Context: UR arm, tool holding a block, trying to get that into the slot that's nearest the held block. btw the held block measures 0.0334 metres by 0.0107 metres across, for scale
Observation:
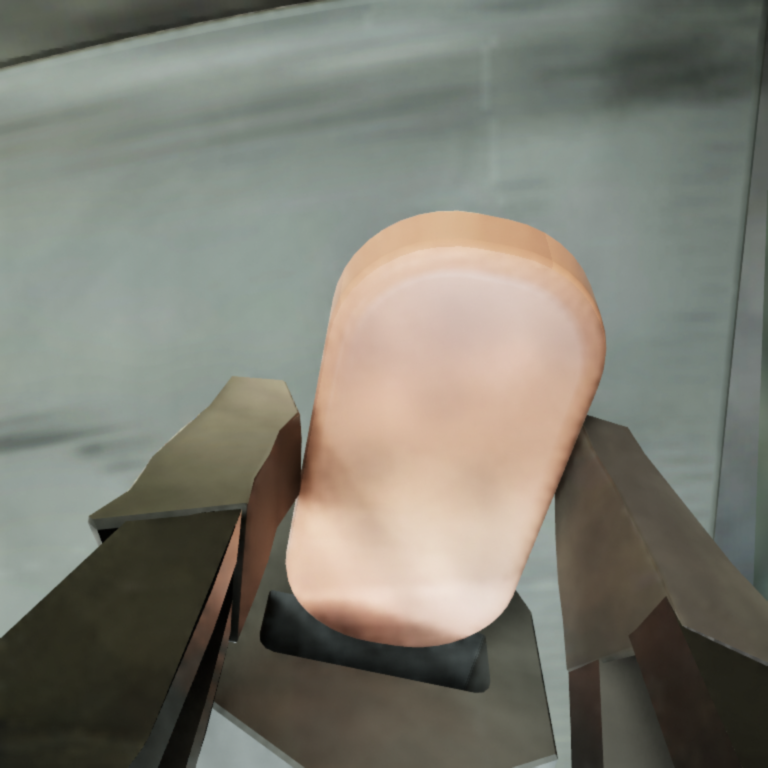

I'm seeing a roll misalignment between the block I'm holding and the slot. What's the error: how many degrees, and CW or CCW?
2° CCW

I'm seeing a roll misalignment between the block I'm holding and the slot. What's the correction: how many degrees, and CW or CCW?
2° CW

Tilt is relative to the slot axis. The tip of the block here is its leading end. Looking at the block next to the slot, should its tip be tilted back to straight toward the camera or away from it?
Its tip should be tilted back toward the camera.
